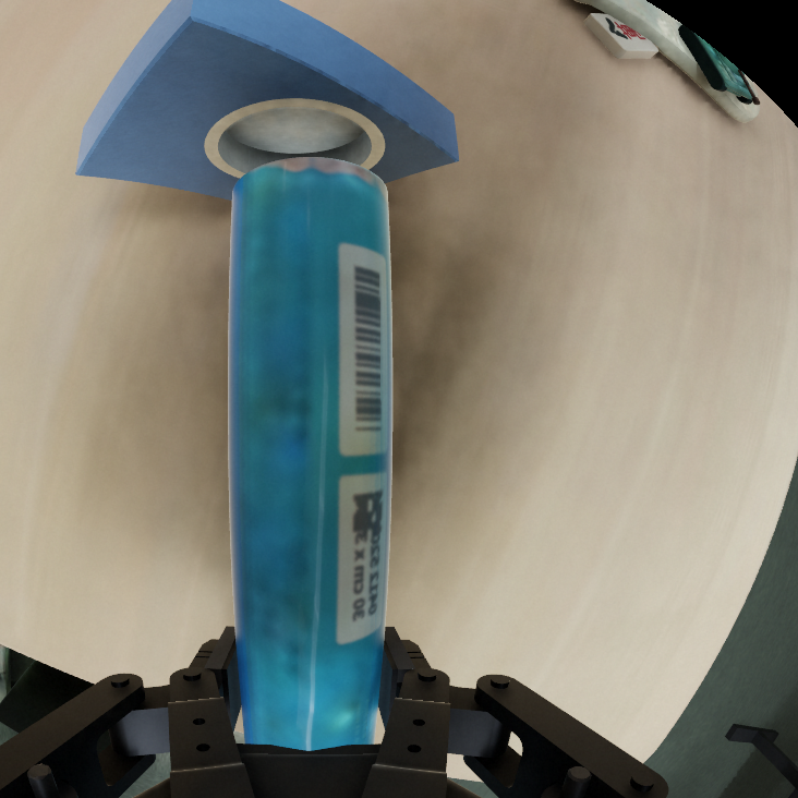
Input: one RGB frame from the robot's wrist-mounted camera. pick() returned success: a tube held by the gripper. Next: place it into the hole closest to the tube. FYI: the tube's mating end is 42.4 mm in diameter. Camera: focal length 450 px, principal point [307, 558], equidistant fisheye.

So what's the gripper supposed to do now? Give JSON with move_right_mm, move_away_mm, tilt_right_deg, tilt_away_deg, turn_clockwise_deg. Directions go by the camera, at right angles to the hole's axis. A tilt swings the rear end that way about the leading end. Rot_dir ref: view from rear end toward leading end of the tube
{"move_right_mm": -4.5, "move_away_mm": 5.8, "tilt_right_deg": 0, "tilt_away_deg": 0, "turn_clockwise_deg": 0}

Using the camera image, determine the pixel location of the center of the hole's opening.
[294, 148]

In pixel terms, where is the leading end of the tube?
[310, 191]

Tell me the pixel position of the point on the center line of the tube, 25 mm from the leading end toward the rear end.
[310, 269]

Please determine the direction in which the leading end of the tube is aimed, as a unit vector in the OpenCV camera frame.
[0.00, -0.94, -0.33]

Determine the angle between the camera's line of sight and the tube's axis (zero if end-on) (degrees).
62°

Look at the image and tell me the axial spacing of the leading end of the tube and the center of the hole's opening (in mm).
19.4 mm

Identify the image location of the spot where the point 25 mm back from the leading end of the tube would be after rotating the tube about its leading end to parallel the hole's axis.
[309, 269]

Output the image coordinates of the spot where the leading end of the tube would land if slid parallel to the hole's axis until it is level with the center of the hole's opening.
[310, 138]

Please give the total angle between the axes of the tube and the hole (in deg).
0°
